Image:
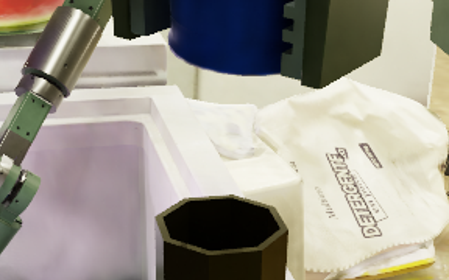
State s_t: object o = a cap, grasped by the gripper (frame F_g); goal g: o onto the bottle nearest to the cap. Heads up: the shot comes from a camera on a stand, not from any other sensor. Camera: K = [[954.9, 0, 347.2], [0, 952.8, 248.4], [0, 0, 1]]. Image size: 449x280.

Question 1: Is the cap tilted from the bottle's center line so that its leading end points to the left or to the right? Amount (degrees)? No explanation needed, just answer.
3 deg right
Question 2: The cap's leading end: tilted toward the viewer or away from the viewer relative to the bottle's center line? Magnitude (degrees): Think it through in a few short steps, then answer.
If it were straight, the cap would be seen about 73° from end-on
It's seen about 68° from end-on
Its top leans 73 - 68 = 5° toward the viewer, so its leading end points away from the viewer
Answer: 5 deg away
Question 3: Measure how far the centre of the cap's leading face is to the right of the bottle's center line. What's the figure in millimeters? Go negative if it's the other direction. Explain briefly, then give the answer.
Leading end at (254, 40), bottle at (222, 223)
Gap along the axis ≈ 31.8 mm
Pushed straight on, it lands at (249, 195)
Its miss has a component of 26.7 px to the right
Scale that way ≈ 5.17 px/mm
Offset = 26.7 / 5.17 = 5.2 mm
Answer: +5.2
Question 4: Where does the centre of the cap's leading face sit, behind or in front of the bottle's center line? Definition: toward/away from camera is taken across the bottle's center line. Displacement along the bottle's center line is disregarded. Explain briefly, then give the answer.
Leading end at (254, 40), bottle at (222, 223)
Gap along the axis ≈ 31.8 mm
Pushed straight on, it lands at (249, 195)
Its miss has a component of 28.6 px away from the viewer
Scale that way ≈ 2.29 px/mm
Offset = 28.6 / 2.29 = 12.5 mm
Answer: Behind
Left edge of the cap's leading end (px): (168, 40)
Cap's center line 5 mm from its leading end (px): (254, 14)
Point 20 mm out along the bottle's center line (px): (224, 123)
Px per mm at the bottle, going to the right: 5.3
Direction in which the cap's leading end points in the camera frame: [-0.04, 0.82, 0.57]
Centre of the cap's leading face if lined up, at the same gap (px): (225, 60)
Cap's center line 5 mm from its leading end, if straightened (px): (255, 13)
